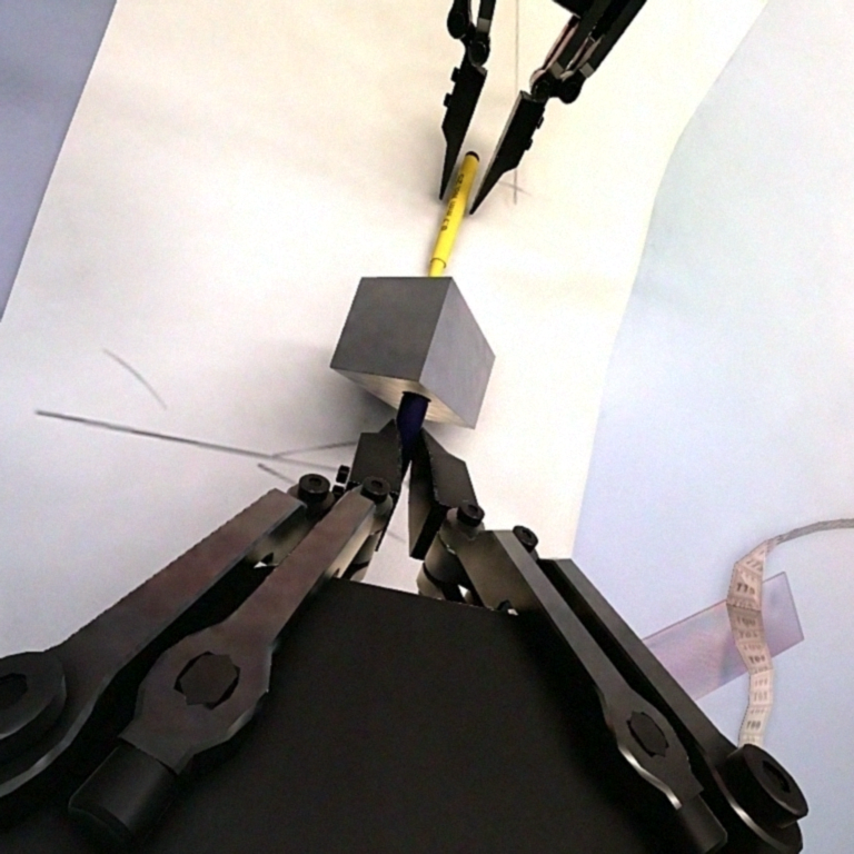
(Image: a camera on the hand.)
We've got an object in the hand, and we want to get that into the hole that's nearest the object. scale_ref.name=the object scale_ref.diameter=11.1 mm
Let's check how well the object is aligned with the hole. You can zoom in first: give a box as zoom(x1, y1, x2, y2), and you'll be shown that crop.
zoom(360, 360, 480, 480)
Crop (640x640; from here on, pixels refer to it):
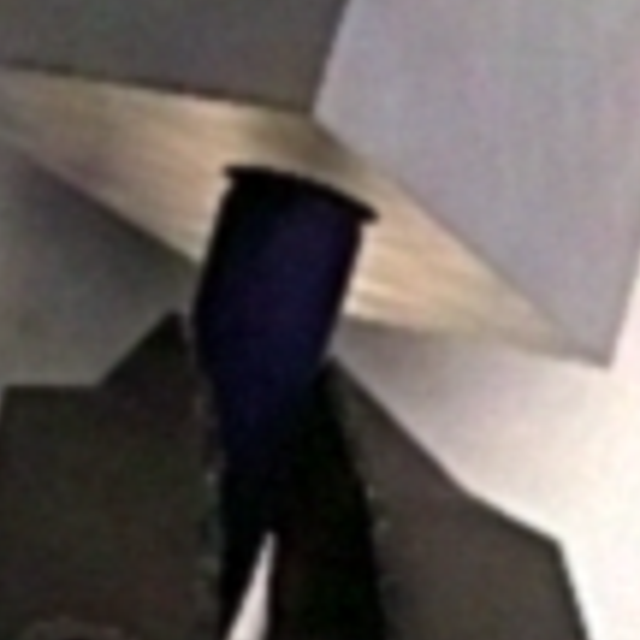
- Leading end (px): [297, 203]
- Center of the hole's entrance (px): [300, 194]
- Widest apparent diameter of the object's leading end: 147 px
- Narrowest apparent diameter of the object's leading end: 30 px
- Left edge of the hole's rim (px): [221, 169]
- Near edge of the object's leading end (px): [301, 188]
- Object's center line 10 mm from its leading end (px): [259, 329]
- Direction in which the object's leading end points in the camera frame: [0.28, -0.95, 0.13]
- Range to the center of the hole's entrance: 14.6 cm
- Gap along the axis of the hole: 2.4 mm
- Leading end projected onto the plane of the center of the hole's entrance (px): [306, 174]
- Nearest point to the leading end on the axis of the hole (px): [291, 222]
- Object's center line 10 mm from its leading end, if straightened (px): [257, 328]
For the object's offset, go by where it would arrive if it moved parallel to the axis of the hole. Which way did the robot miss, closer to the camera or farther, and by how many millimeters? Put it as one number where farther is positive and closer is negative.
-7.6 mm
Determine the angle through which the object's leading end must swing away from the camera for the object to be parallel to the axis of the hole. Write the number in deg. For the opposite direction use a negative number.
0
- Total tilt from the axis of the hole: 1°
